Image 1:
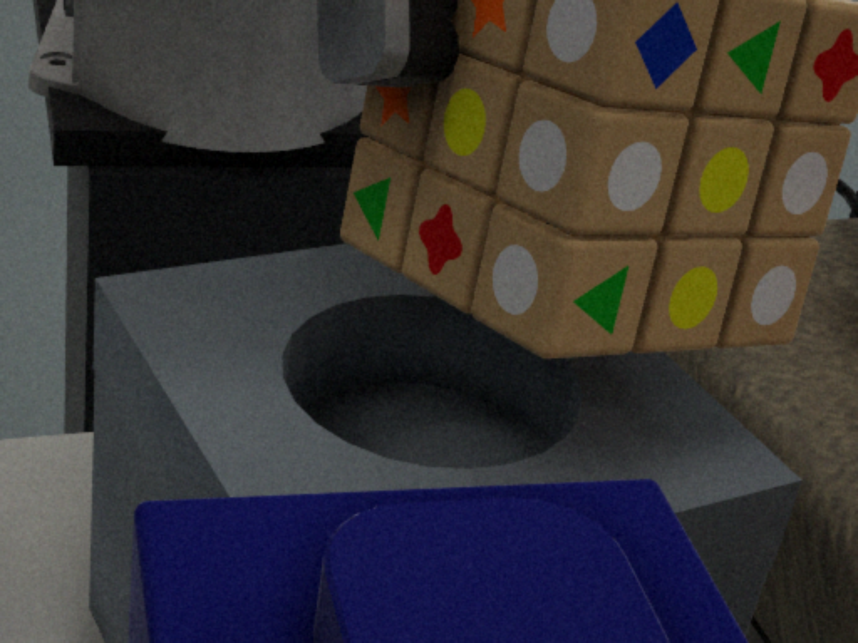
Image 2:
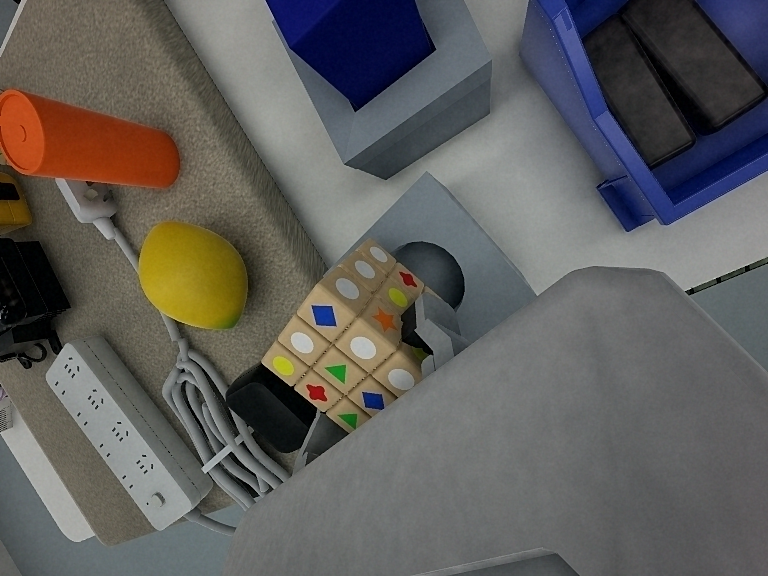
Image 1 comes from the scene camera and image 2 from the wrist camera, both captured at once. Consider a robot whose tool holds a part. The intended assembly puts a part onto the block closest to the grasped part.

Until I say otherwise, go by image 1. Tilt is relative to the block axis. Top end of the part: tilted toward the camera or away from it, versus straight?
Away

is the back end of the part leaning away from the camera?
yes

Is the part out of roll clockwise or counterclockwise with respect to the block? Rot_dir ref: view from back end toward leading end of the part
counterclockwise

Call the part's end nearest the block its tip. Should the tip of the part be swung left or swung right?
It should be swung right.

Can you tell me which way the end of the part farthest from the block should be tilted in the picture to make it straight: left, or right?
Left

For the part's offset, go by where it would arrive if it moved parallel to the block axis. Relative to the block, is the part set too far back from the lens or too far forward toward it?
Too far back from the lens, 6 mm.

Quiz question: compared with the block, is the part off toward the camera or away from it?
Away from it
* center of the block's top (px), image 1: (433, 374)
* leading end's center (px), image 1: (561, 293)
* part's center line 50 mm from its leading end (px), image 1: (629, 2)
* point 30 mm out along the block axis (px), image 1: (458, 223)
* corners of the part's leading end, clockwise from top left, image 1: (334, 241), (575, 241), (794, 347), (542, 363)
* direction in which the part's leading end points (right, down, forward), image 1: [-0.19, 0.93, 0.30]
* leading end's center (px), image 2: (381, 304)
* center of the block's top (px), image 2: (419, 286)
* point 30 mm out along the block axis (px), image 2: (406, 297)
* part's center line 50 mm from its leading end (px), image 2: (345, 361)
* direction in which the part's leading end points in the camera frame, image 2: [0.30, -0.44, 0.85]
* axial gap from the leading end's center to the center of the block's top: 17 mm
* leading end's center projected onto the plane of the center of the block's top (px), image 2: (390, 297)
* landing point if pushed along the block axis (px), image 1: (543, 375)

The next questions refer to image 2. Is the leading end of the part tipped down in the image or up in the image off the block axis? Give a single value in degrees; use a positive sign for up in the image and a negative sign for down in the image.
14

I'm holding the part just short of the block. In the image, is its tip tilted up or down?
Up
